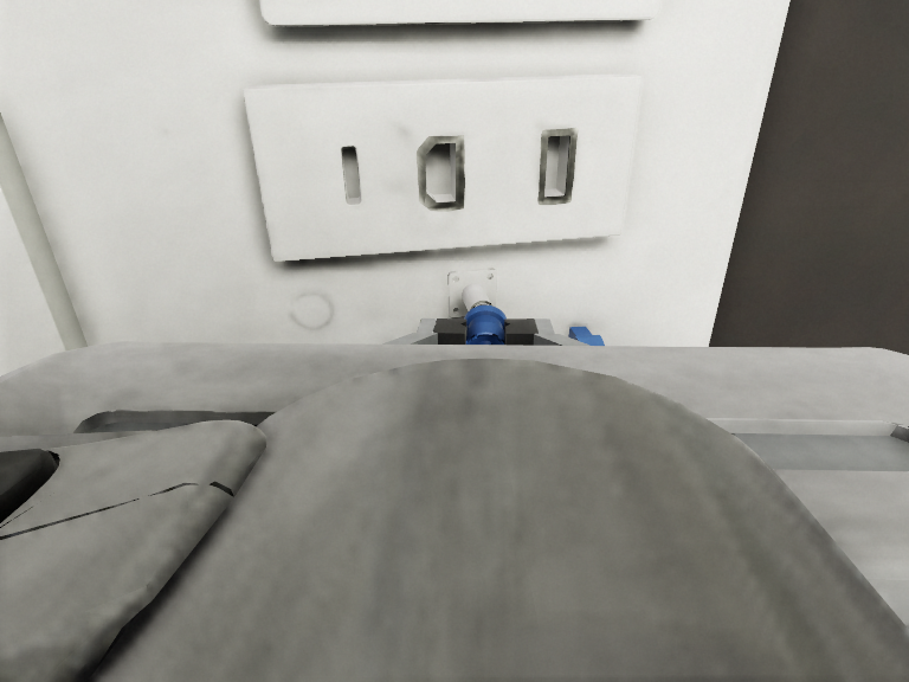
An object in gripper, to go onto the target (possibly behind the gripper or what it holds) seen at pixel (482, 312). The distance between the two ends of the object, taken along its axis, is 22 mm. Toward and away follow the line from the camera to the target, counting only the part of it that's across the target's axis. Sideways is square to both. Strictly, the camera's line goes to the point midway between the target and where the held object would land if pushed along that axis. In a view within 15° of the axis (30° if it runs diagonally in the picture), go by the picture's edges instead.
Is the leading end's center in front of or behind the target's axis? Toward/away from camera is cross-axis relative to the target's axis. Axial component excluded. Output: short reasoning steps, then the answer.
Leading end at (485, 322), target at (482, 312)
Gap along the axis ≈ 2.5 mm
Pushed straight on, it lands at (483, 318)
Its miss has a component of 6.3 px away from the viewer
Scale that way ≈ 2.56 px/mm
Offset = 6.3 / 2.56 = 2.5 mm
So: Behind
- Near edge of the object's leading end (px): (476, 305)
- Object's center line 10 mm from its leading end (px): (485, 340)
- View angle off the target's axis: 30 degrees
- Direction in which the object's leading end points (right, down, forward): [0.04, -0.61, 0.79]
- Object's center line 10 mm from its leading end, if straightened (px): (492, 336)
